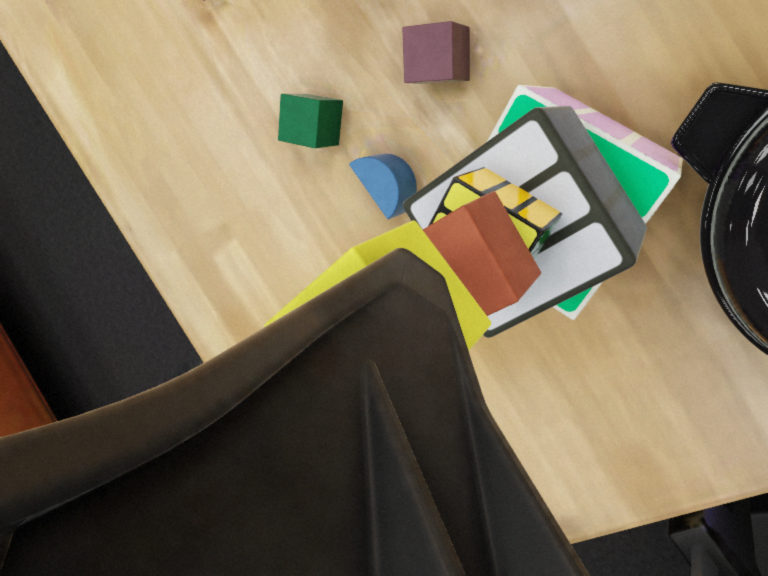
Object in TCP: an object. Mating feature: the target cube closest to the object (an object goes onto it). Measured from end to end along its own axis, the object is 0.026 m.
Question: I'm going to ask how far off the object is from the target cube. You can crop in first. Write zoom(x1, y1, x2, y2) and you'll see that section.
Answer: zoom(240, 150, 540, 450)
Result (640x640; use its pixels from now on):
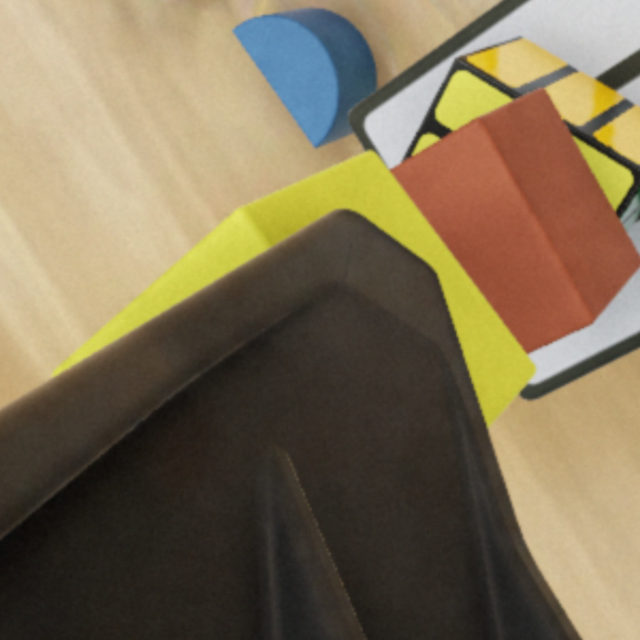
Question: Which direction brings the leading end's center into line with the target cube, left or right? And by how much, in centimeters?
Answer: Left, 0.01 cm
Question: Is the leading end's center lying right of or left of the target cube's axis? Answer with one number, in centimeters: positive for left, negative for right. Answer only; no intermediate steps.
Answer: -0.01
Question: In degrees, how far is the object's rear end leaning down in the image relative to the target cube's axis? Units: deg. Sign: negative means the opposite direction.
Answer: 0
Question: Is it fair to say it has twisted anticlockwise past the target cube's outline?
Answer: Yes
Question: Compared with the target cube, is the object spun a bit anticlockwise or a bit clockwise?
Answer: anticlockwise
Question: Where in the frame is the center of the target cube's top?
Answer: (440, 271)
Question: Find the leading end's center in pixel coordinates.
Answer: (360, 329)
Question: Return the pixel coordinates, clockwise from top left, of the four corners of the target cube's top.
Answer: (298, 222), (477, 114), (597, 324), (407, 412)
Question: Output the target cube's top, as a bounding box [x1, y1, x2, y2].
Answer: [298, 114, 597, 412]
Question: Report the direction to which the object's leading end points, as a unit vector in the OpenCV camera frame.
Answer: [0.44, -0.28, 0.85]
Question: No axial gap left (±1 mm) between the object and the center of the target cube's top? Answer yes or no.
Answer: No
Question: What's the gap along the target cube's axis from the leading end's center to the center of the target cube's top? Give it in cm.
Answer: 2.24 cm
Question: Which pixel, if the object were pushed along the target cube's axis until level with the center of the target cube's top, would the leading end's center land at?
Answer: (442, 269)
